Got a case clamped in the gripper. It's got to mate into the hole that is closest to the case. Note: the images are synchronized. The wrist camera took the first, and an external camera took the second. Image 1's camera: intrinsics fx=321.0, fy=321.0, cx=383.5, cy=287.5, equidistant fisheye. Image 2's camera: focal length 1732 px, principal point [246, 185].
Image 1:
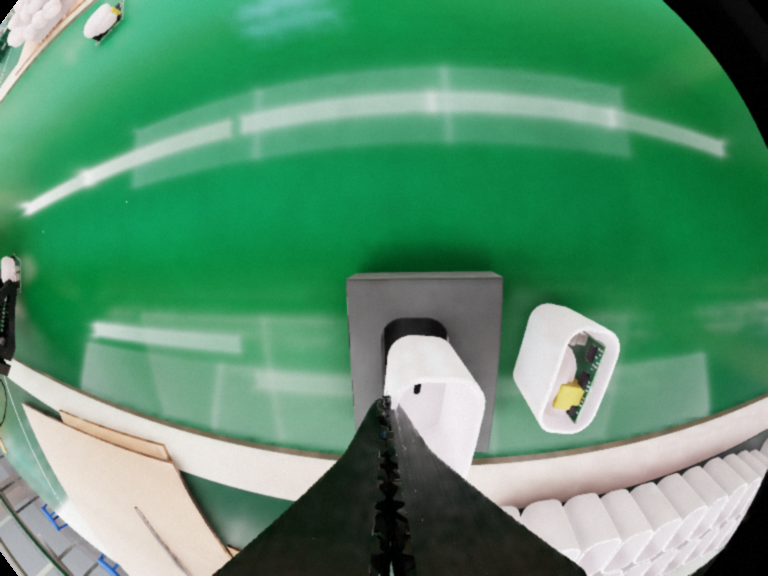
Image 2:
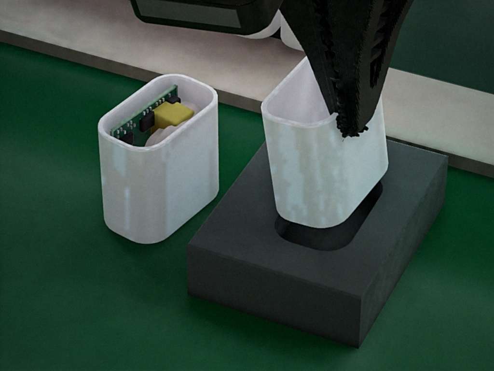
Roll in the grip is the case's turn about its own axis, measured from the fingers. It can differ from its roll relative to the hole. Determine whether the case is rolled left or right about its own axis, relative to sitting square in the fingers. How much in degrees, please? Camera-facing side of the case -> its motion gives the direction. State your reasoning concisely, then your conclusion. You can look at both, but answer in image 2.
Across its leading end, its midline runs from [299, 178] to [367, 196]
Square in the fingers, that would run from [297, 181] to [369, 193]
So it's rolled about 7° left
Answer: Left, 7 degrees
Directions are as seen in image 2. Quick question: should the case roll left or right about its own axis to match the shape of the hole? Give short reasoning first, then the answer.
Across its leading end, its midline runs from [299, 178] to [367, 196]
Matched to the hole, that would run from [297, 181] to [369, 193]
So it's rolled about 7° left
Answer: Right
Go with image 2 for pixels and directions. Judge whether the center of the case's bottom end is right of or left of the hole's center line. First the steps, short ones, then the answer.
Leading end at [333, 187], hole at [329, 206]
Gap along the axis ≈ 3.6 mm
Pushed straight in, it lands at [332, 195]
Its miss has a component of 2.9 px right
Scale that way ≈ 2.94 px/mm
Offset = 2.9 / 2.94 = 1.0 mm
Answer: Right
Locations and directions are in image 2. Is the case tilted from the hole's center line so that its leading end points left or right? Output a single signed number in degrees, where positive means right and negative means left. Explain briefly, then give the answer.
Leading end at [333, 187]
30 mm back along its center line: [323, 115]
If it were straight, that would be at [335, 116]
The difference has a component of 12.0 px left
At about 3.03 px/mm, that's 12.0 / 3.03 = 4.0 mm
Its back end leans asin(4.0 / 30) = 8° that way, so its leading end points right
Answer: 8
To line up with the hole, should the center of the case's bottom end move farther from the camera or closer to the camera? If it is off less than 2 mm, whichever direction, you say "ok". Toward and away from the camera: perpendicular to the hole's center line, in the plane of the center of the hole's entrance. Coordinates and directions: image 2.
Closer
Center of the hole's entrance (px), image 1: [414, 370]
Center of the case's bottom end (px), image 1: [417, 386]
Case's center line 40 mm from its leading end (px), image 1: [431, 442]
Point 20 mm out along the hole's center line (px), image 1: [413, 392]
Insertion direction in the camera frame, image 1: [0.12, -0.16, 0.98]
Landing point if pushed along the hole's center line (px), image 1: [417, 382]
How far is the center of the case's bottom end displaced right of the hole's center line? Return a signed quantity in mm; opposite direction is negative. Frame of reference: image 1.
1.5
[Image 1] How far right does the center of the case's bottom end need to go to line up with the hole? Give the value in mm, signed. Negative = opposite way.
-1.5
